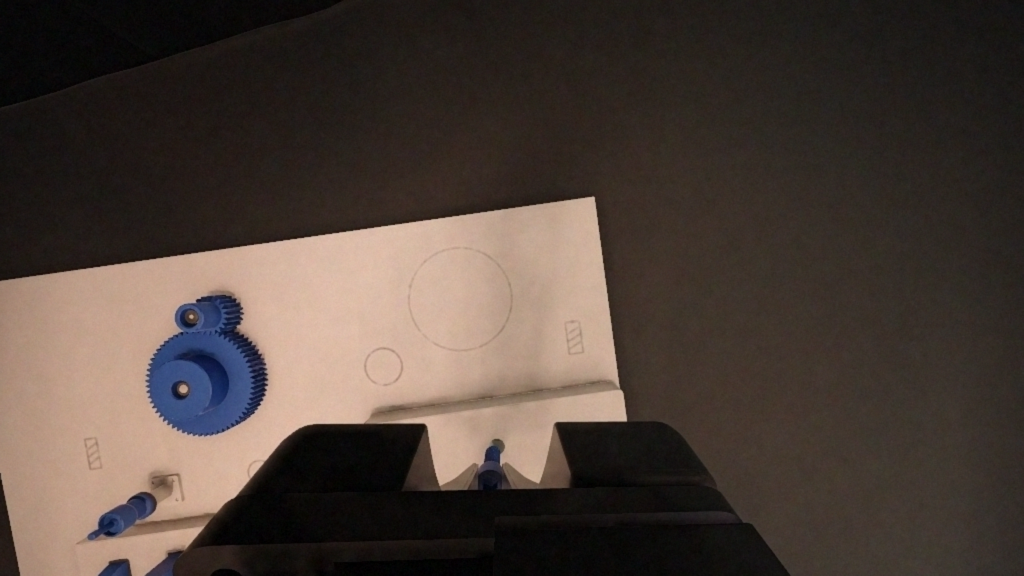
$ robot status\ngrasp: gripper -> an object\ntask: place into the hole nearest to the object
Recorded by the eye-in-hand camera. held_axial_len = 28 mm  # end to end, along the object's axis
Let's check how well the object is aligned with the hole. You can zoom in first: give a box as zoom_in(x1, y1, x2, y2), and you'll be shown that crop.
zoom_in(440, 430, 540, 530)
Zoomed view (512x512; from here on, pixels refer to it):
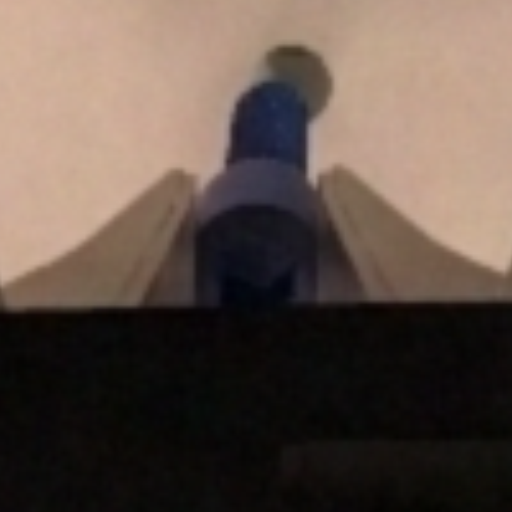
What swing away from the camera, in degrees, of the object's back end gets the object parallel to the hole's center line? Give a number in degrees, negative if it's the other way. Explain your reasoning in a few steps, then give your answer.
If it were straight, the object would be seen about 31° from end-on
It's seen about 26° from end-on
Its back end leans 31 - 26 = 5° towards the camera, so its leading end points away from the camera
Final answer: 5
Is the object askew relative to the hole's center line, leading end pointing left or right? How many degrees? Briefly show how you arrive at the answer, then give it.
Leading end at (270, 117)
20 mm back along its center line: (258, 223)
If it were straight, that would be at (256, 241)
The difference has a component of 0.3 px right
At about 10.56 px/mm, that's 0.3 / 10.56 = 0.0 mm
Its back end leans asin(0.0 / 20) = 0° that way
Final answer: 0°
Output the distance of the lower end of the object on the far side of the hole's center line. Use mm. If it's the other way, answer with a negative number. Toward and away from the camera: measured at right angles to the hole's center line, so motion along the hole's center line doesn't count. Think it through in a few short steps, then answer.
Leading end at (270, 117), hole at (290, 86)
Gap along the axis ≈ 3.6 mm
Pushed straight in, it lands at (272, 98)
Its miss has a component of 14.2 px away from the camera
Scale that way ≈ 8.92 px/mm
Offset = 14.2 / 8.92 = 1.6 mm
Final answer: 1.6
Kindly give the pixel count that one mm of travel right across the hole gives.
9.1
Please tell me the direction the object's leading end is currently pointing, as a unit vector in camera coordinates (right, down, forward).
[-0.01, 0.05, 1.00]
